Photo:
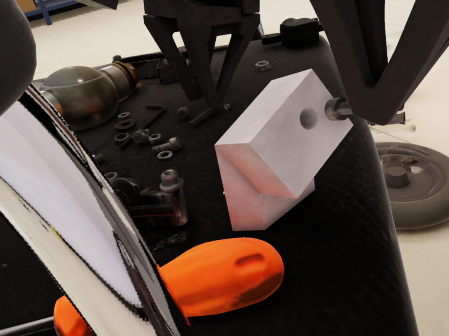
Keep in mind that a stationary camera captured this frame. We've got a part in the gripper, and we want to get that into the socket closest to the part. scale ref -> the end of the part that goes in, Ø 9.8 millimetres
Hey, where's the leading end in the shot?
[331, 109]

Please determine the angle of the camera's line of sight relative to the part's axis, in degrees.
48 deg

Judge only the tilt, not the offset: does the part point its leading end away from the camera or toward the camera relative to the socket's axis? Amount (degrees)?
Toward, 7 deg

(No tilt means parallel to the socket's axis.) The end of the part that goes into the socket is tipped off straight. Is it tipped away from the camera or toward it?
toward

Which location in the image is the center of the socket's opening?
[308, 118]

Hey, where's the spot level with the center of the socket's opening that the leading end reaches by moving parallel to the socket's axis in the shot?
[310, 113]

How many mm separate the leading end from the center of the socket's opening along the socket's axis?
14.4 mm

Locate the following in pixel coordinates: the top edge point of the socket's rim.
[307, 107]

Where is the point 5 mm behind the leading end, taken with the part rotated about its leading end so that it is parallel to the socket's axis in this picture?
[339, 108]

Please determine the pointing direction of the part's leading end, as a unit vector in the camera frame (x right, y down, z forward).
[-0.56, -0.05, 0.83]

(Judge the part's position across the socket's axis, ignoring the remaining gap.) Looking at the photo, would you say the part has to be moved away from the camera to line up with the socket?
No
